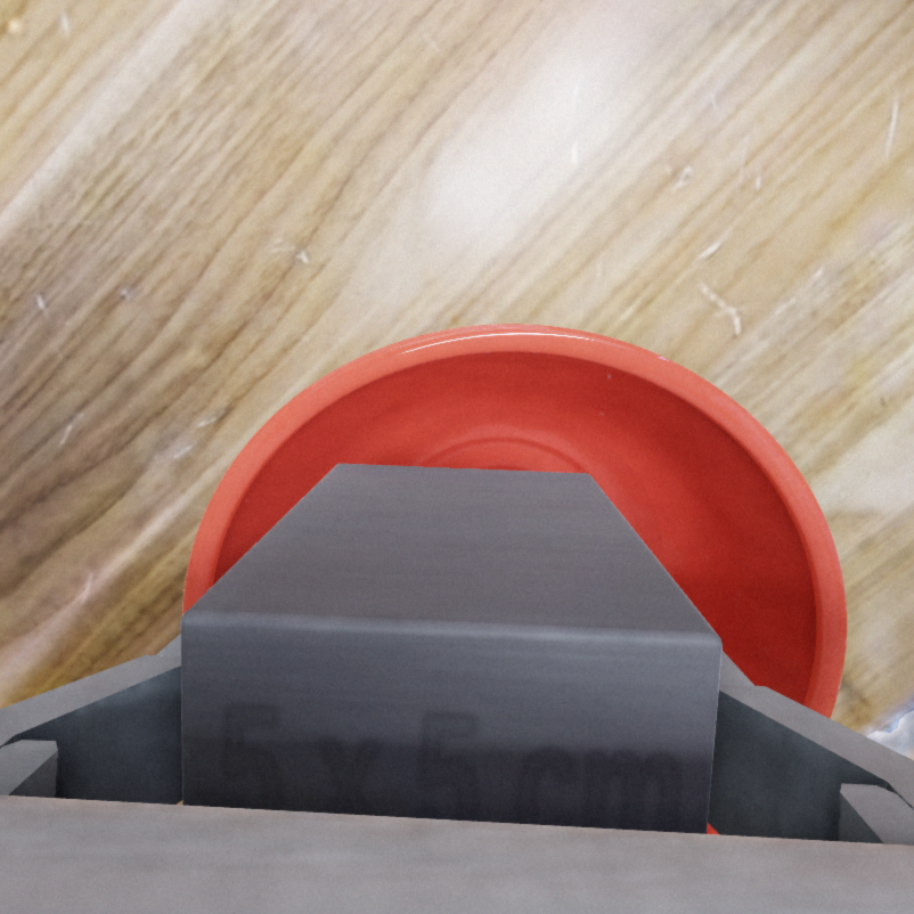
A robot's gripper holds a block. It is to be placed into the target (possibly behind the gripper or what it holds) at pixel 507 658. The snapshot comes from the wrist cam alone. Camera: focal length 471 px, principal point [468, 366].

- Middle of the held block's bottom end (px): [458, 589]
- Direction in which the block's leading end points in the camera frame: [0.01, -0.08, 1.00]
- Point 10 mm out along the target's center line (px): [510, 692]
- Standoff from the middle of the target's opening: 11.3 mm
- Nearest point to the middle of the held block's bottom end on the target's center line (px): [510, 697]
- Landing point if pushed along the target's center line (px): [461, 559]
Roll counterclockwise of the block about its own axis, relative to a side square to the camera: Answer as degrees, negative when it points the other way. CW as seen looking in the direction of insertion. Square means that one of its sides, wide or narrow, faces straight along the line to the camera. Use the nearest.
+1
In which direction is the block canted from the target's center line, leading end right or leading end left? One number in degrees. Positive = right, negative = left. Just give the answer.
-1
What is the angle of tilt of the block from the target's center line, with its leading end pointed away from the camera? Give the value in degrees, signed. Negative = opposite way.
+5
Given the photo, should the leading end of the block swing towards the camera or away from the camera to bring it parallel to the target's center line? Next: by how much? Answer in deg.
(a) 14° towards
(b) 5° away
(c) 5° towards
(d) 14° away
c
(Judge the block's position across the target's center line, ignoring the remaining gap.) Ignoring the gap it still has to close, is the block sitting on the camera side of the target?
Yes
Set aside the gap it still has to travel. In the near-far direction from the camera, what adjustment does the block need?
Move it farther from the camera.
